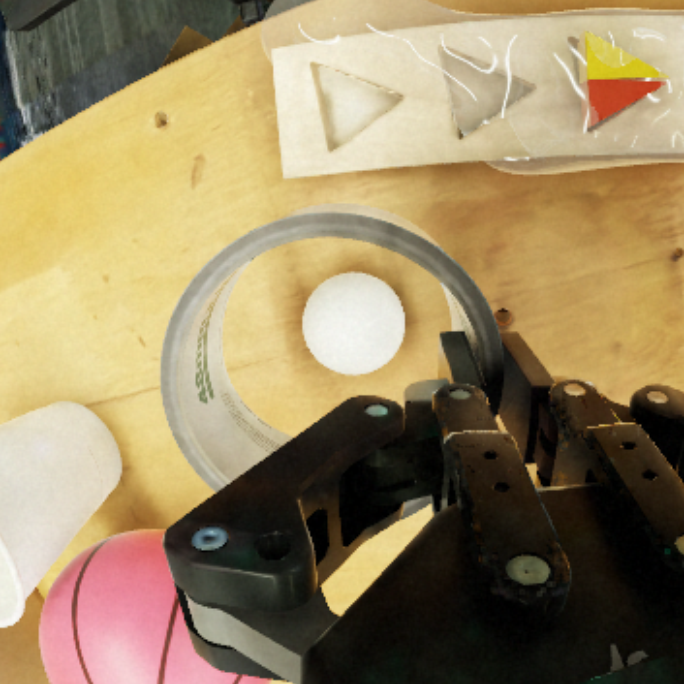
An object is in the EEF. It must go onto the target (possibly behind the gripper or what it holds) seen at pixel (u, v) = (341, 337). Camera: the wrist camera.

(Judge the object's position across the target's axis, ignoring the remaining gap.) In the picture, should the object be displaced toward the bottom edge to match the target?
Yes
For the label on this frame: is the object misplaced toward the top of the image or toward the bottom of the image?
Top
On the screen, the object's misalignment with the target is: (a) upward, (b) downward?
(a) upward
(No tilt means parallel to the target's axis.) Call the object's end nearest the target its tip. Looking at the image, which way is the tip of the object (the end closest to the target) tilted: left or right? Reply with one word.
left
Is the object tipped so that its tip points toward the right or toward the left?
Its tip points toward the left.
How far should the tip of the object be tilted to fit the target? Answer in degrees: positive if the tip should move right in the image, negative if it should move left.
+12°
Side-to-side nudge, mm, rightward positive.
-1 mm
